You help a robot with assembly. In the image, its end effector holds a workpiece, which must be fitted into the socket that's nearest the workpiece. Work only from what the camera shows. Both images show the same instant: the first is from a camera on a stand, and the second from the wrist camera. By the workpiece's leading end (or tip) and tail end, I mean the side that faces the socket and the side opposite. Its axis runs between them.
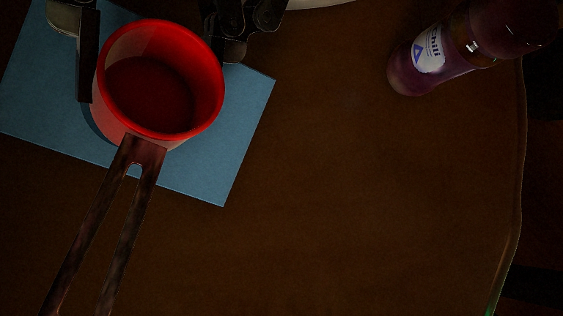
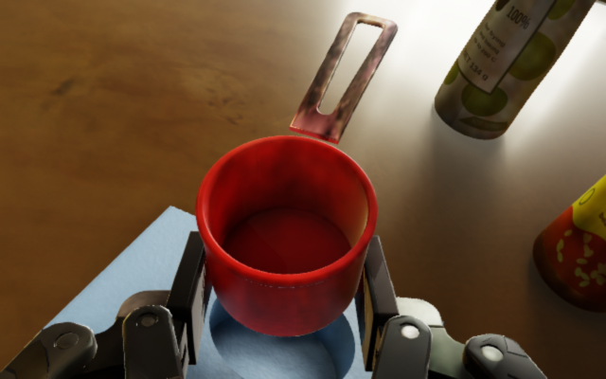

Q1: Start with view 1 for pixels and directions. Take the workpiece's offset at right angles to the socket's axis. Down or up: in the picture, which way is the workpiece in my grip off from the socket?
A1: down
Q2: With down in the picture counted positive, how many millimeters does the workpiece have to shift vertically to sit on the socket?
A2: -1 mm
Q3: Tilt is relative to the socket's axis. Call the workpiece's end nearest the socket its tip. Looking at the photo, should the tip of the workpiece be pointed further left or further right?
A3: It should be pointed further right.
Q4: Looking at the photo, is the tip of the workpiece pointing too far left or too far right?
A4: It's pointing too far left.
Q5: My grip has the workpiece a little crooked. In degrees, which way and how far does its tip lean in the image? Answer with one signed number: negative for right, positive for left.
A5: 16°
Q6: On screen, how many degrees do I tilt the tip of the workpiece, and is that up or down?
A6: 18°, up
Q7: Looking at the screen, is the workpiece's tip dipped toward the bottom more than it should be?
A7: Yes
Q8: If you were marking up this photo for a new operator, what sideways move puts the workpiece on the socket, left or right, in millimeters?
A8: Left, 7 mm
